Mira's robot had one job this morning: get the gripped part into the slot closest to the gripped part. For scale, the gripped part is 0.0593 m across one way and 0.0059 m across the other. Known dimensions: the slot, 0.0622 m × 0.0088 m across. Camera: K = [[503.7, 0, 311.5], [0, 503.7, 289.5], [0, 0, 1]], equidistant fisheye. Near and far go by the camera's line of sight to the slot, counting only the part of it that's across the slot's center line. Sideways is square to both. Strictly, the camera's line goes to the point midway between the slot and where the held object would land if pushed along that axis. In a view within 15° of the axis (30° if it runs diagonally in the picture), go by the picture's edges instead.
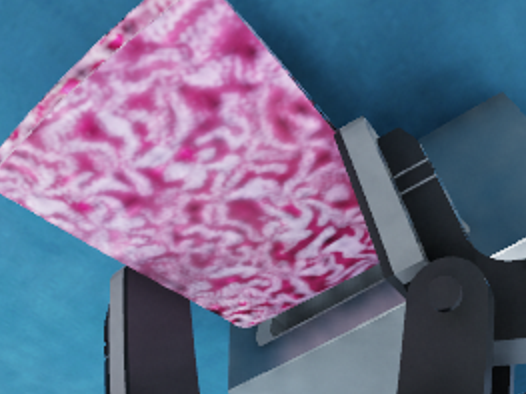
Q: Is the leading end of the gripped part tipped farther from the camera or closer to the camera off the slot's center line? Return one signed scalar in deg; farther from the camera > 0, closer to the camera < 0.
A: 14
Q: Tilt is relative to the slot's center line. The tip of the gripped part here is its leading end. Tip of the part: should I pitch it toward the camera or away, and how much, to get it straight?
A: Toward, 14°
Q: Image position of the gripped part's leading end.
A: [325, 281]
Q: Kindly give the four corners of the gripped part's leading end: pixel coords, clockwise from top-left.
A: [247, 312], [409, 228], [416, 245], [250, 329]
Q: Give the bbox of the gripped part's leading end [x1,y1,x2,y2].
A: [247, 228, 416, 329]
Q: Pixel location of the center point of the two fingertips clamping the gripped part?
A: [249, 228]
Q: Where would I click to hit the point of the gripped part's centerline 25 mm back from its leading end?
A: [275, 241]
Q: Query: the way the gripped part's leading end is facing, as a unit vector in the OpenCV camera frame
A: [0.51, 0.37, 0.78]
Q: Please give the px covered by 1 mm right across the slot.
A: 3.4
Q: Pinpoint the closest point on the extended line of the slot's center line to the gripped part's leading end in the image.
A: [339, 267]
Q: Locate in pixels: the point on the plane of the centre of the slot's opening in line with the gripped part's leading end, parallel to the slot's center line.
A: [340, 296]
